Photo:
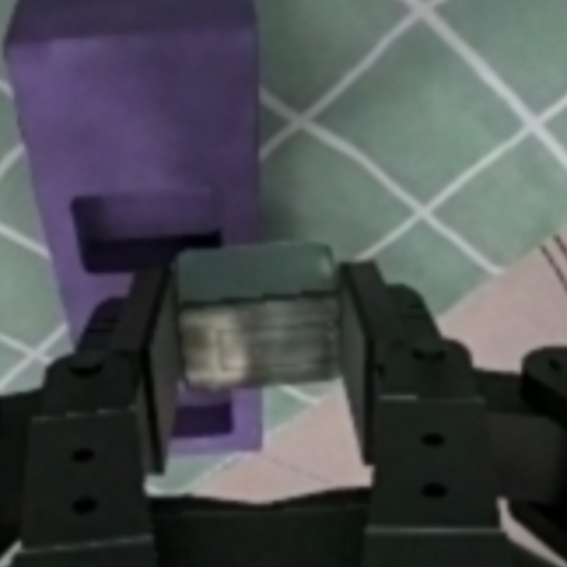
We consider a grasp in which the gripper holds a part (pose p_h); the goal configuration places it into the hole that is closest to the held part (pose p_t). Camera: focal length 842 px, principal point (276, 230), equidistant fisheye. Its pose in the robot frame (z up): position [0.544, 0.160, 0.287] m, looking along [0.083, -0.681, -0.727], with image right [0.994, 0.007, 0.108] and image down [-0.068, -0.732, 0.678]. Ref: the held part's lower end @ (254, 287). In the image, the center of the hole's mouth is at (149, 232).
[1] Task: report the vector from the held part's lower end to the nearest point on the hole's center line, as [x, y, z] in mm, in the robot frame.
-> [-21.5, -1.4, 0.0]
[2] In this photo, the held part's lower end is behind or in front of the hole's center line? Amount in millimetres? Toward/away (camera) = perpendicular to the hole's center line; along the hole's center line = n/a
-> in front, 1.7 mm
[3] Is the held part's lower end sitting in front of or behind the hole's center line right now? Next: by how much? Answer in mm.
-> in front, 1.7 mm
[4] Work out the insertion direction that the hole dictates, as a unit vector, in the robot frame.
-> [0.00, 0.00, -1.00]
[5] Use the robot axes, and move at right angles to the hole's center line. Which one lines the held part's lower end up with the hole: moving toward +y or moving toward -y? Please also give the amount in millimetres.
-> -y, 1.4 mm
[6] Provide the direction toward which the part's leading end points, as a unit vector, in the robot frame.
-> [0.03, -0.19, -0.98]
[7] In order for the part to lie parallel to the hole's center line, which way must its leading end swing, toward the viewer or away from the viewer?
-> toward
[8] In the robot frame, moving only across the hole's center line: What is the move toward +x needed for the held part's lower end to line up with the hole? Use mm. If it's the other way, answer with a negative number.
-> -21.5
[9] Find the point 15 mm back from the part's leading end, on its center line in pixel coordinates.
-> (259, 334)
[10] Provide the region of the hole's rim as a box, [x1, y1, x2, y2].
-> [68, 186, 224, 275]
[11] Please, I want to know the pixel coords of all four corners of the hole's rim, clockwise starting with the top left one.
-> (68, 196), (220, 186), (224, 266), (84, 275)
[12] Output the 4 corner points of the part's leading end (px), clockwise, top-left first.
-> (173, 248), (329, 235), (330, 323), (185, 335)
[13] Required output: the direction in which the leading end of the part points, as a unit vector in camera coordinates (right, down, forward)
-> [-0.08, -0.53, 0.84]
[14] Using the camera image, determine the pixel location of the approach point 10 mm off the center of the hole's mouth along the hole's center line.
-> (149, 265)
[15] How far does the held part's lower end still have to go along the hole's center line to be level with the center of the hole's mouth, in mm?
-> 19.9 mm
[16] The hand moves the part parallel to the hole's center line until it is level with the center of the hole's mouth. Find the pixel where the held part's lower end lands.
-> (246, 221)
